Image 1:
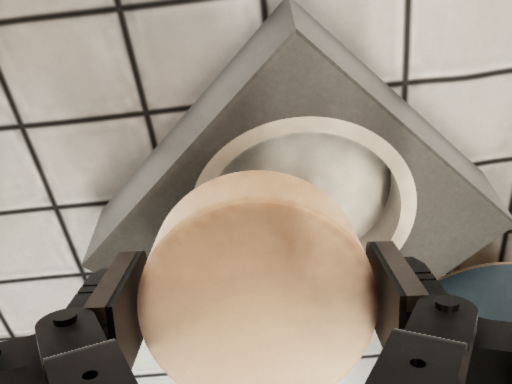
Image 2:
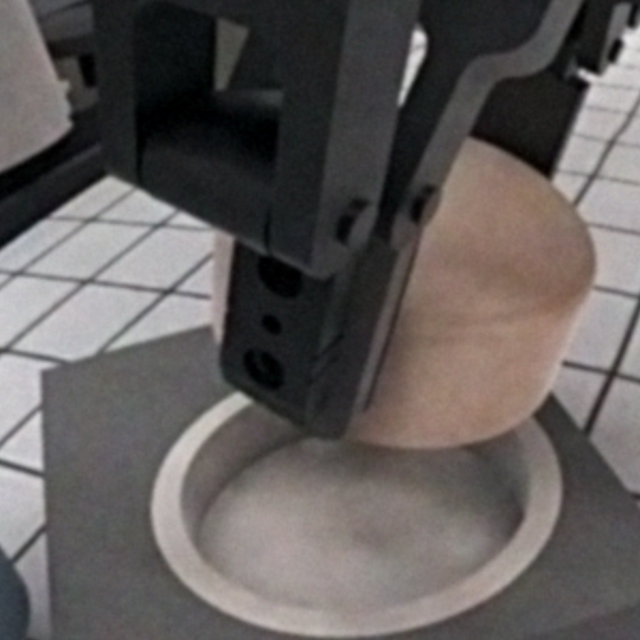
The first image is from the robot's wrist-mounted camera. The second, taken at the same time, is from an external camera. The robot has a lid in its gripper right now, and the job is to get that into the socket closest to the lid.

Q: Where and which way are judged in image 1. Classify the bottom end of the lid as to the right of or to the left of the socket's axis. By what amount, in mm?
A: Left, 16 mm
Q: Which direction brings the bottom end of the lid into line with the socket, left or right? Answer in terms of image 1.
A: Right
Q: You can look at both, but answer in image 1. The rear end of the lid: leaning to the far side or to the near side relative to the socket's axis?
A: Near side
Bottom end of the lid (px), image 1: (256, 269)
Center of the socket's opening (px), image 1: (303, 217)
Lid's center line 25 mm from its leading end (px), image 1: (257, 313)
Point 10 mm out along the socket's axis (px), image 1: (305, 236)
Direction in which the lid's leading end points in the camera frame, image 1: [-0.01, -0.33, 0.94]
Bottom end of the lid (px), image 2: (387, 319)
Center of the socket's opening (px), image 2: (354, 474)
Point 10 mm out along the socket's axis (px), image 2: (349, 432)
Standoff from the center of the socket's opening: 25 mm
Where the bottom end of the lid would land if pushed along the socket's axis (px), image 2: (395, 425)
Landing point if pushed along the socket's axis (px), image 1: (255, 219)
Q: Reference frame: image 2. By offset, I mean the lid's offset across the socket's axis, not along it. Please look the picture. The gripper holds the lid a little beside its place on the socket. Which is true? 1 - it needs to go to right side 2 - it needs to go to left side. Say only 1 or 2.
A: 2
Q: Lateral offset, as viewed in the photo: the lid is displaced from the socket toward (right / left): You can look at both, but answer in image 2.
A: Right
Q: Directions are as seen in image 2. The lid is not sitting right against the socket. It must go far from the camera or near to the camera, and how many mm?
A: Near to the camera, by 14 mm.
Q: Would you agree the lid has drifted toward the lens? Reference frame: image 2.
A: No
